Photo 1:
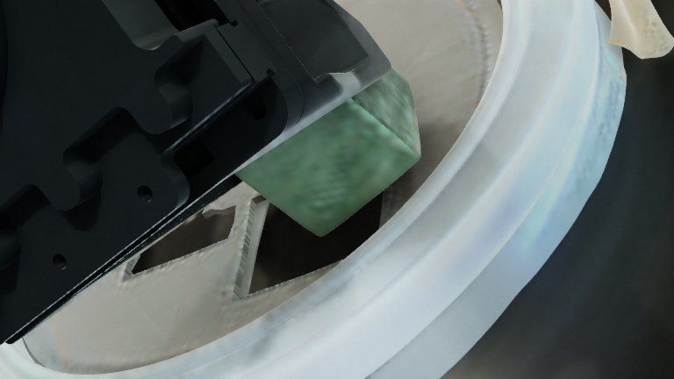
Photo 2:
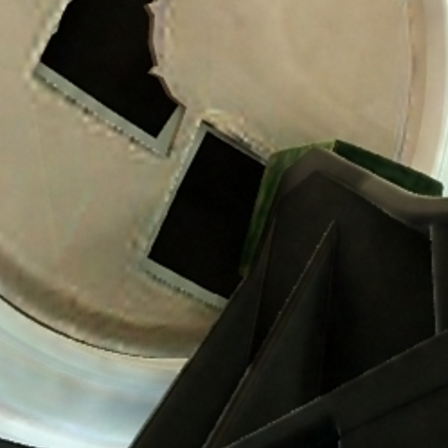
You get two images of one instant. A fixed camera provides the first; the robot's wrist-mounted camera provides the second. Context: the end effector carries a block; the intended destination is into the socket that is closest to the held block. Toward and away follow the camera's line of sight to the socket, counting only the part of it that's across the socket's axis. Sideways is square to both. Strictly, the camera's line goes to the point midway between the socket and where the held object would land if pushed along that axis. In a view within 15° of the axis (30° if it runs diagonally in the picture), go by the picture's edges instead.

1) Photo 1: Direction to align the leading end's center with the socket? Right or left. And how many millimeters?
Left, 18 mm

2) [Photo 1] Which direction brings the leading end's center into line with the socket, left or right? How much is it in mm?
Left, 18 mm

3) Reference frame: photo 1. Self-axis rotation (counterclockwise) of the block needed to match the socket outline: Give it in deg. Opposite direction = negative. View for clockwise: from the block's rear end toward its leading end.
-7

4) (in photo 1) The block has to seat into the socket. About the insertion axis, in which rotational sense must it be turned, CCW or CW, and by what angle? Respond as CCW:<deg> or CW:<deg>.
CW:7
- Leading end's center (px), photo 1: [368, 161]
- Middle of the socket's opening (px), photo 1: [311, 220]
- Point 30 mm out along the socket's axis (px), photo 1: [233, 123]
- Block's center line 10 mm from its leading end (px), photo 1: [335, 134]
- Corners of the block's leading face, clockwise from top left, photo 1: [318, 162], [413, 82], [425, 159], [321, 243]
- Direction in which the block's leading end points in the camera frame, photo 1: [0.71, 0.56, 0.44]
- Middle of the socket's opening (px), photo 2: [235, 226]
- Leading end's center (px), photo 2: [306, 230]
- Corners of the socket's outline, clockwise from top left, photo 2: [202, 118], [315, 190], [265, 328], [137, 270]
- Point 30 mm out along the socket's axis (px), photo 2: [330, 235]
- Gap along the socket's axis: 4 mm
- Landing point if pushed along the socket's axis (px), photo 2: [295, 229]
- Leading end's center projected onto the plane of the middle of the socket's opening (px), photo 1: [378, 173]
